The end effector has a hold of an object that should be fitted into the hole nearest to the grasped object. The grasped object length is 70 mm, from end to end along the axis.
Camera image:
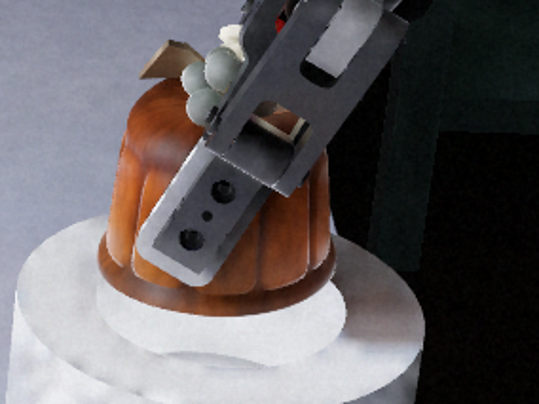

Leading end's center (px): [216, 264]
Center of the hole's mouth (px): [221, 303]
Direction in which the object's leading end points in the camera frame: [-0.04, 0.89, 0.46]
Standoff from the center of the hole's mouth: 3 mm
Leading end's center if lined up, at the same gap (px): [222, 293]
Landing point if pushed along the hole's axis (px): [215, 273]
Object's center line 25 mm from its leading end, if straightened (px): [226, 181]
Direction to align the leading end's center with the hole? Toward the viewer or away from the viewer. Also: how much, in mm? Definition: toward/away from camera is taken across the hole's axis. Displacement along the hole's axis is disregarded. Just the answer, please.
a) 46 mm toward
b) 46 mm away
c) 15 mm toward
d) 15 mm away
c
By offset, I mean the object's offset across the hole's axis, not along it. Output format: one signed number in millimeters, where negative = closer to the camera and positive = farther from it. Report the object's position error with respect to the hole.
15
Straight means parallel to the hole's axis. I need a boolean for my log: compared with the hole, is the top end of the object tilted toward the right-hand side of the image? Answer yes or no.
no
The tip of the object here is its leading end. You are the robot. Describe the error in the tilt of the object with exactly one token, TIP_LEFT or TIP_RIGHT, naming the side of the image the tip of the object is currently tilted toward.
TIP_RIGHT
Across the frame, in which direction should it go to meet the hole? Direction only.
right
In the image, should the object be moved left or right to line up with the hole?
Right
